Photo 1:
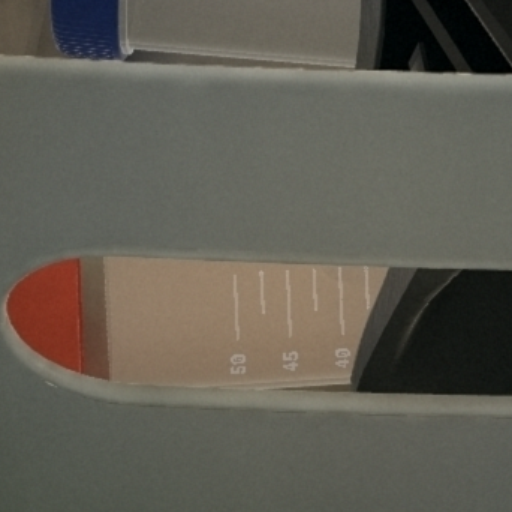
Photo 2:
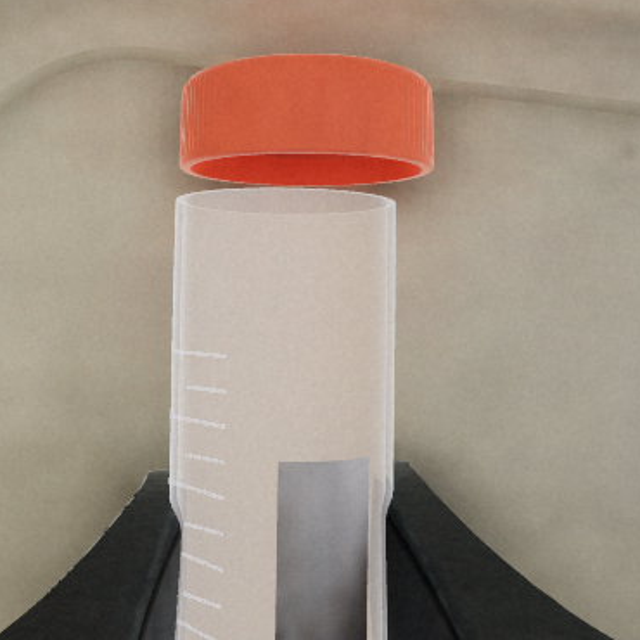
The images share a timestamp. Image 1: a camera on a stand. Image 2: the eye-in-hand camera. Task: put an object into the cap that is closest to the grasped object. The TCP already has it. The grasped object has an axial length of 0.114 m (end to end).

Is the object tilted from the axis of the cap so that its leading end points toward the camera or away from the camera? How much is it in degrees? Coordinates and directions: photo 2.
Away, 1.4 degrees
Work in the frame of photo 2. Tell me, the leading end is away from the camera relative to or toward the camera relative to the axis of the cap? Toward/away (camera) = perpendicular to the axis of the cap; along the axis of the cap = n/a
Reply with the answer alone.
Toward
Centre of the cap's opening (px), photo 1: (79, 300)
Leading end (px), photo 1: (108, 305)
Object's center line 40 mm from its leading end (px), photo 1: (354, 292)
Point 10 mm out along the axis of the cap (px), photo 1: (141, 297)
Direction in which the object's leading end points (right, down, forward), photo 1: [-0.99, 0.05, -0.10]
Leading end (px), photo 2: (285, 203)
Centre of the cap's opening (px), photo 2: (305, 171)
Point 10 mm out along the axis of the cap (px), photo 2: (304, 243)
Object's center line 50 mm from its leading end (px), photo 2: (279, 581)
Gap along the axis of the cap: 5 mm
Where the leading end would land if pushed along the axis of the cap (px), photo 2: (285, 169)
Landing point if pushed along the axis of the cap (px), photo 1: (79, 306)
